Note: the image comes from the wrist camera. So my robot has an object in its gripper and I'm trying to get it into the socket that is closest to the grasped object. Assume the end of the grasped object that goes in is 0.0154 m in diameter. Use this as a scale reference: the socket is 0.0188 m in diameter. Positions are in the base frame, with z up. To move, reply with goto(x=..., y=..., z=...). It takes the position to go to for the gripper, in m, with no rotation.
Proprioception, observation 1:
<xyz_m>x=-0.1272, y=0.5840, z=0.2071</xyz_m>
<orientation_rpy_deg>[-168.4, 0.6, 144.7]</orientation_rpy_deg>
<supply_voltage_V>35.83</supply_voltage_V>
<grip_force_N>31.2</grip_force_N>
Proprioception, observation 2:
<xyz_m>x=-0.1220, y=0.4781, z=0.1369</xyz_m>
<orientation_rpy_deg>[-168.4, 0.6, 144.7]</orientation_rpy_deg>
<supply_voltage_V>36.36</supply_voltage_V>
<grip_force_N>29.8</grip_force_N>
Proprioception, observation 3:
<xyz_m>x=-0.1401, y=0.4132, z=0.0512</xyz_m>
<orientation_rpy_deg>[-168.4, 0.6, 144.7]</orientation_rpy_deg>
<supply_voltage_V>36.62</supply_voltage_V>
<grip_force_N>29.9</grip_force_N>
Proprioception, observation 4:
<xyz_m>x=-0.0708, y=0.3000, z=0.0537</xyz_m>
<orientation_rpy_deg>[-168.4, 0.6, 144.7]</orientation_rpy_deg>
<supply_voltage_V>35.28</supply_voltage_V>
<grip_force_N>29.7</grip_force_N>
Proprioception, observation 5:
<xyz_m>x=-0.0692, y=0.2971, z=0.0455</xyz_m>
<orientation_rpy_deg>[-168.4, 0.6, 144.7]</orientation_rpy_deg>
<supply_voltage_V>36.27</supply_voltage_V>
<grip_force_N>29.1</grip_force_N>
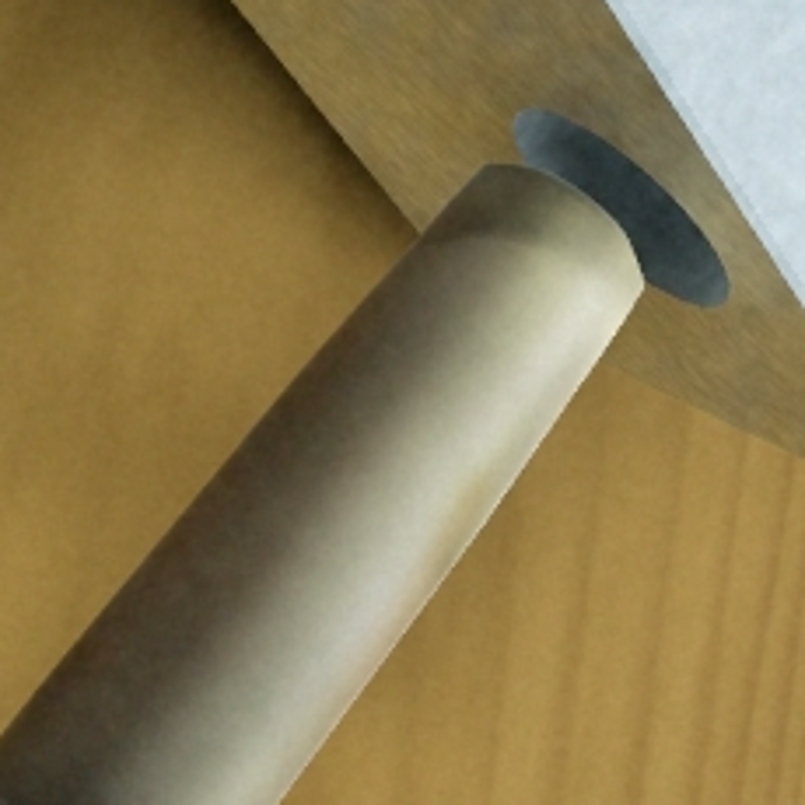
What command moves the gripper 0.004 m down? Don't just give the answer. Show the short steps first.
Now at x=-0.0692, y=0.2971, z=0.0455
Move by x=0.0000, y=0.0000, z=-0.0040
x: -0.0692 + 0.0000 = -0.0692
y: 0.2971 + 0.0000 = 0.2971
z: 0.0455 - 0.0040 = 0.0415
Answer: goto(x=-0.0692, y=0.2971, z=0.0415)
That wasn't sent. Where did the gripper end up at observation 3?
x=-0.1401, y=0.4132, z=0.0512
